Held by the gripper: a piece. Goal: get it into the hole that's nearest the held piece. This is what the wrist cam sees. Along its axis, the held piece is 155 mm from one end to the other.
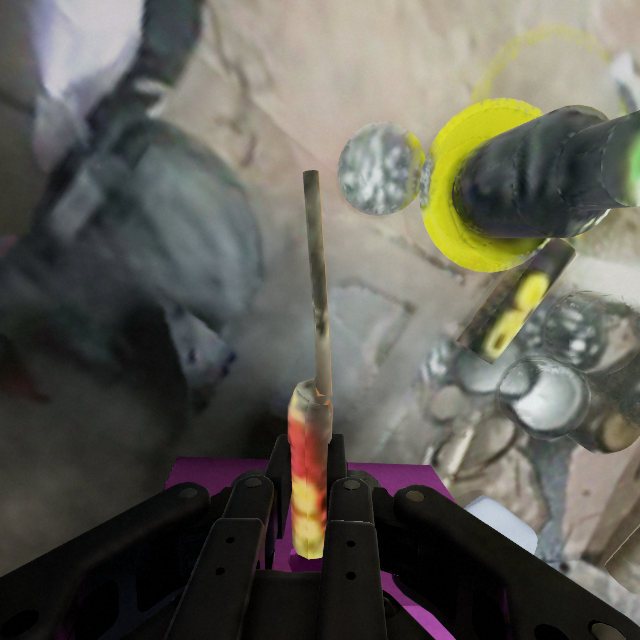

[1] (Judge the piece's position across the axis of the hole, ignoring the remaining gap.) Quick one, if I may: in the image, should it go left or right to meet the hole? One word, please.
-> left
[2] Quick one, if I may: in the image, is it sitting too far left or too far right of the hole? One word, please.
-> right
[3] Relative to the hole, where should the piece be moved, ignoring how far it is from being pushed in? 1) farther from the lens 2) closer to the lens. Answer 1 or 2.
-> 1
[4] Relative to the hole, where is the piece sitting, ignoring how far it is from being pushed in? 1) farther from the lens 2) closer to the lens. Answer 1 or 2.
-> 2
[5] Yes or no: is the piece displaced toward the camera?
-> Yes
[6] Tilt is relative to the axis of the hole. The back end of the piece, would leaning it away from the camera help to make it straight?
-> Yes
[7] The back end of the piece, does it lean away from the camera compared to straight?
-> No
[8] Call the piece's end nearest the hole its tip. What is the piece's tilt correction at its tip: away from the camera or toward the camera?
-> The tip needs 2.4° toward the camera.
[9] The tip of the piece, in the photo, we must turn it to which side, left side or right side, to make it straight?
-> left
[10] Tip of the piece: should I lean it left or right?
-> Left.
